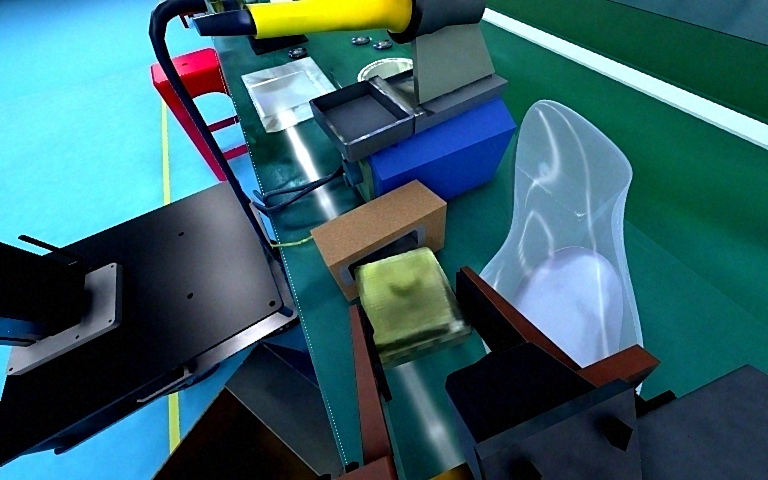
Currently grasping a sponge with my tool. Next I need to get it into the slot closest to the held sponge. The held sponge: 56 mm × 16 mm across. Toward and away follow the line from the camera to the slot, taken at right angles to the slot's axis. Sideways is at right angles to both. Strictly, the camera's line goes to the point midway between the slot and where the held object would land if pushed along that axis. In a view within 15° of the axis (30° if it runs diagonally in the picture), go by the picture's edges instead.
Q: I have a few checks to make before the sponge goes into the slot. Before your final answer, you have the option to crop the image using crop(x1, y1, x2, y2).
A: crop(330, 210, 530, 410)
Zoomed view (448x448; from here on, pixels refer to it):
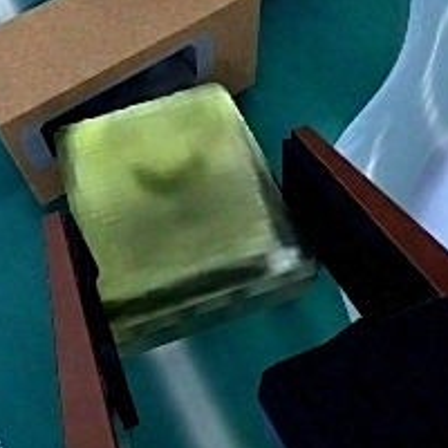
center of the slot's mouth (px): (124, 100)
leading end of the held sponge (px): (138, 116)
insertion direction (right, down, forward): [-0.49, -0.61, 0.63]
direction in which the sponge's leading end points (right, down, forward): [-0.28, -0.69, 0.67]
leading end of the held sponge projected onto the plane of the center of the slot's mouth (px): (123, 95)
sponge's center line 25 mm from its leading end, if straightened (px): (182, 173)
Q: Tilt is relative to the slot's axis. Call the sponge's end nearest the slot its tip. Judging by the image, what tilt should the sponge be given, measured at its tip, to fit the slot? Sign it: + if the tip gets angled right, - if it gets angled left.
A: -12°
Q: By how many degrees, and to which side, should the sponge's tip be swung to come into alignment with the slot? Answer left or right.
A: 12 degrees, left
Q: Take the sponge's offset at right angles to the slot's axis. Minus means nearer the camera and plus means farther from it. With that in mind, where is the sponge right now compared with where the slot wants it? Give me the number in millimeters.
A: -2 mm
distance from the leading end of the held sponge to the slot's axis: 2 mm
